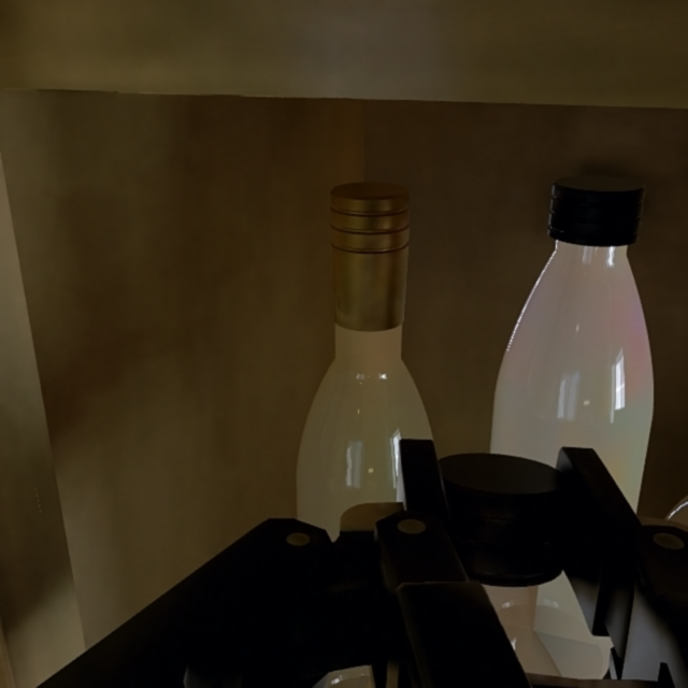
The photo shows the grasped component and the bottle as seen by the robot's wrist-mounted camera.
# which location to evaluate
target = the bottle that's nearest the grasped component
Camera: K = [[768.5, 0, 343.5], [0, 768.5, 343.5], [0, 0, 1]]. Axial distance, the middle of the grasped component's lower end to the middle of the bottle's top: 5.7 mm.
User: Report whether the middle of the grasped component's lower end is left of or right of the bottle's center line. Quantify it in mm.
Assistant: 2.1 mm right

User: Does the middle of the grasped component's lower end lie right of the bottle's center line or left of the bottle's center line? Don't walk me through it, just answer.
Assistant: Right

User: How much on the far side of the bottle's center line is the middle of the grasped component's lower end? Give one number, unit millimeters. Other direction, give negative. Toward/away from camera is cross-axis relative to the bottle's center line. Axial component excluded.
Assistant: -2.9

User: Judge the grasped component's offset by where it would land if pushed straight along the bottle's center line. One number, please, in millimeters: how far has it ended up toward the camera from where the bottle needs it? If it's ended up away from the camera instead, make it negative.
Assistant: +2.9 mm

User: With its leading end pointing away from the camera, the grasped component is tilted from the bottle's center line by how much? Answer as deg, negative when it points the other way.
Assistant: -14

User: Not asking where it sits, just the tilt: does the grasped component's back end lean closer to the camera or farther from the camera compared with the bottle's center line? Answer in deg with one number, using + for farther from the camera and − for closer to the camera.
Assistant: 14
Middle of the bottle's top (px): (481, 568)
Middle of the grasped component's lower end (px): (492, 556)
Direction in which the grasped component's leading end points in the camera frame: [-0.04, 0.99, 0.14]
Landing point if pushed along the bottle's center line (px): (490, 578)
